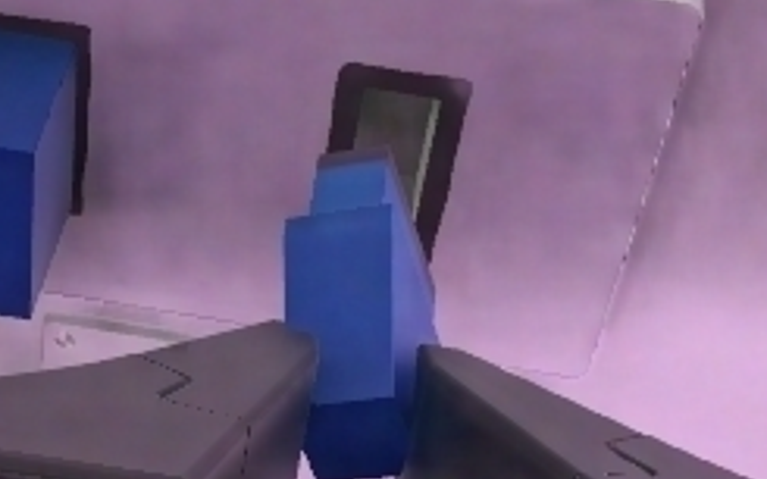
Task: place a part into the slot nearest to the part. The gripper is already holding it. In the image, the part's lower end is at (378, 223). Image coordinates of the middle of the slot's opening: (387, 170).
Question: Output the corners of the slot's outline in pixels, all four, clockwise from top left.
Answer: (363, 86), (442, 99), (410, 249), (336, 236)

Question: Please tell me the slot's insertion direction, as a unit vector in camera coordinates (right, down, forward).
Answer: [0.09, -0.62, 0.78]

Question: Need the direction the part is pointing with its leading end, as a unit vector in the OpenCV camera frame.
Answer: [0.08, -0.64, 0.77]

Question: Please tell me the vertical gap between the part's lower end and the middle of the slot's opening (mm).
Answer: 10 mm

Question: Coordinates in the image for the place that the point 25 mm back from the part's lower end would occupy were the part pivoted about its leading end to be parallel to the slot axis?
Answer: (353, 429)

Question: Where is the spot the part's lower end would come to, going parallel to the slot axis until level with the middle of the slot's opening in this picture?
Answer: (386, 156)

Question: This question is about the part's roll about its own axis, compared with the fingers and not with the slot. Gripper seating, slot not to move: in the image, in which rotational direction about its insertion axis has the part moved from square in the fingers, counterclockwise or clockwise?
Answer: Counterclockwise

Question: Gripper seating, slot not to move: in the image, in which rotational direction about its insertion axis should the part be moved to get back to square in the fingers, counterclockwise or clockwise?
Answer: Clockwise

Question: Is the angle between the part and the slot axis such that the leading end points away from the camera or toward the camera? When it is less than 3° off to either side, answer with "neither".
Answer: neither

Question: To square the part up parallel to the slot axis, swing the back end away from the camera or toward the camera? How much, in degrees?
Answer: toward, 0.9°

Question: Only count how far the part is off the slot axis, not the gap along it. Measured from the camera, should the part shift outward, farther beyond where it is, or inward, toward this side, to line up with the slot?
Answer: Outward

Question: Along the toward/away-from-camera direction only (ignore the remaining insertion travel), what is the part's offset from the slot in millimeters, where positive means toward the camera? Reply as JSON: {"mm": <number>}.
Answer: {"mm": 2}

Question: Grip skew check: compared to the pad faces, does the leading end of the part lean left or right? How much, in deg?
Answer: right, 0.6°

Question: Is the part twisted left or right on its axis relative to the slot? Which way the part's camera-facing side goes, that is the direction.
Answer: left

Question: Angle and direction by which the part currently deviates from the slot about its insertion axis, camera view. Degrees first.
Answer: 22.7° counterclockwise

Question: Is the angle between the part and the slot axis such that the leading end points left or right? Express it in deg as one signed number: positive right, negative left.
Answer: -0.6
